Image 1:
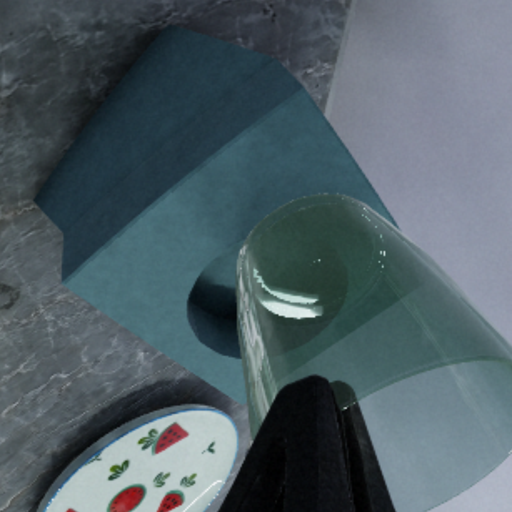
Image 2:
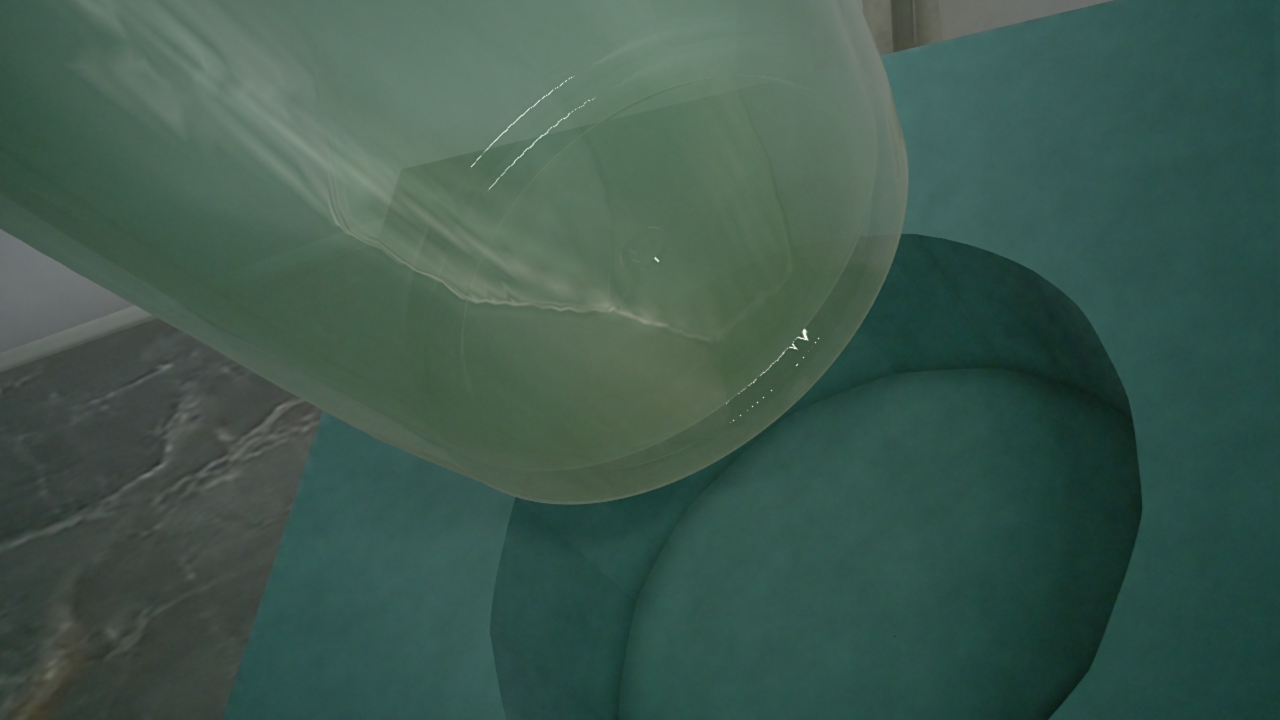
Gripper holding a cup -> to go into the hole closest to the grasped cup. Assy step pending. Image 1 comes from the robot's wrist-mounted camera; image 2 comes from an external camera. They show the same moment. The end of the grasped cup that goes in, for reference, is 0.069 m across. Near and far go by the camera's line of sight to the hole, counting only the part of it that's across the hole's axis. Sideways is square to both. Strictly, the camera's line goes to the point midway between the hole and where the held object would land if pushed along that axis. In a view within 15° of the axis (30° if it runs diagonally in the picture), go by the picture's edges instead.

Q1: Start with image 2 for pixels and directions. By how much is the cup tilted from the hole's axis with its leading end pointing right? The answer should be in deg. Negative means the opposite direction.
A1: 1
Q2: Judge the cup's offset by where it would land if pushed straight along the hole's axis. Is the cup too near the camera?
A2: No
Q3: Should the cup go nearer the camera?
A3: Yes
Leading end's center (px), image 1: [312, 259]
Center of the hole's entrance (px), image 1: [270, 301]
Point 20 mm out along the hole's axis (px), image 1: [283, 333]
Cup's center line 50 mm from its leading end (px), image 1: [359, 353]
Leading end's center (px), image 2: [655, 262]
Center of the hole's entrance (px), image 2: [787, 521]
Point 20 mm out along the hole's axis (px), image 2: [693, 419]
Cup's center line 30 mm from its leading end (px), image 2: [497, 87]
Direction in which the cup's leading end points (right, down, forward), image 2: [0.51, 0.52, 0.69]
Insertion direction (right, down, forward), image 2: [0.49, 0.53, 0.69]
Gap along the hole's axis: 10.8 mm
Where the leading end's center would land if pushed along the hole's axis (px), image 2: [702, 317]
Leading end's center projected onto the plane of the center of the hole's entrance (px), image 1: [304, 243]
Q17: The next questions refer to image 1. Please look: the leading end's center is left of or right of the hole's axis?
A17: Right
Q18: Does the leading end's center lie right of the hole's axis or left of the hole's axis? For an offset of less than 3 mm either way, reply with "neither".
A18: Right
